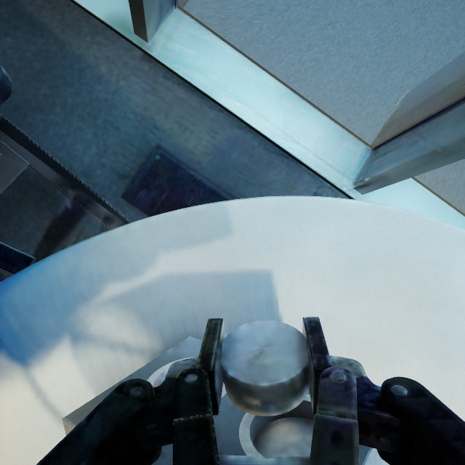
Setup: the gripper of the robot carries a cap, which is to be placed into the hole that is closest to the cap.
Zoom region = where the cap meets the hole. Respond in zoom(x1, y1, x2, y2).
zoom(110, 215, 360, 465)
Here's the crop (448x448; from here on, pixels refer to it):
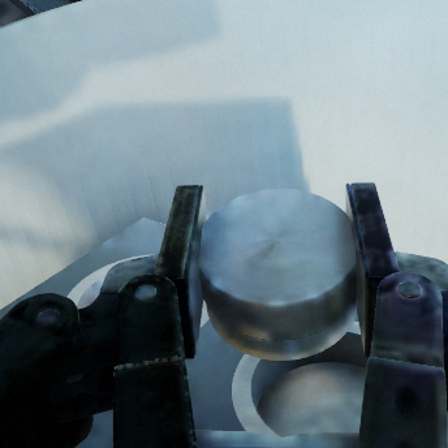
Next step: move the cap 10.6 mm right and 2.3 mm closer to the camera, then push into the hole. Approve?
Not yet. Swing the cap's back end 11° farther from the camera, pivoting on its leading end. Then make that move, and push it straight in.
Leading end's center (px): (281, 294)
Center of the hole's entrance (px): (331, 384)
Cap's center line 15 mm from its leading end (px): (276, 248)
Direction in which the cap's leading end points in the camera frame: [0.11, 0.90, 0.41]
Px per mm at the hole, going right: 4.0
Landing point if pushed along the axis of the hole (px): (288, 378)
